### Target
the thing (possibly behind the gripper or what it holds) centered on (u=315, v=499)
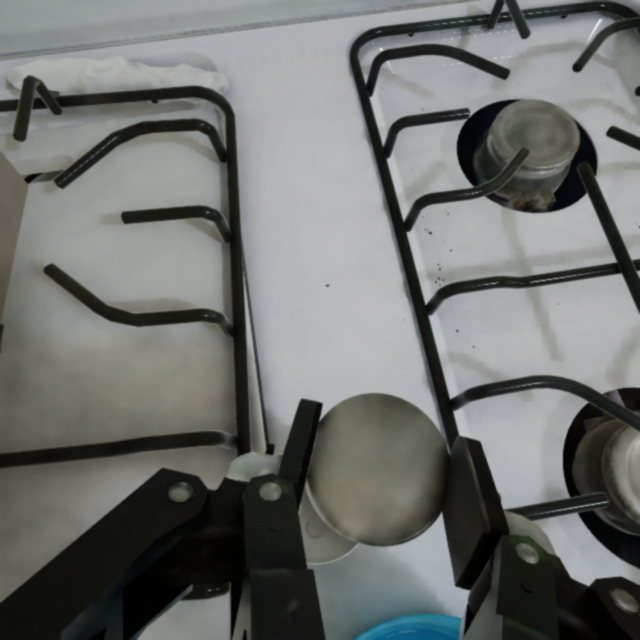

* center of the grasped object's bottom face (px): [371, 469]
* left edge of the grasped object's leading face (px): [303, 468]
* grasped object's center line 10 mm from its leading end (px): [377, 466]
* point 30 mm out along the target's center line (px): [314, 500]
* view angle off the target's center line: 1°
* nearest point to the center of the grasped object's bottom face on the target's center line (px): [315, 499]
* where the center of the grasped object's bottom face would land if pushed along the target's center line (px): [369, 470]

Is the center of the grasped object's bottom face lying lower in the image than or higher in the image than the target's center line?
higher

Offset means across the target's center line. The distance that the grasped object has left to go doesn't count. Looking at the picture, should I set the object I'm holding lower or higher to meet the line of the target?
lower

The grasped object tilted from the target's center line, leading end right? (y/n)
no
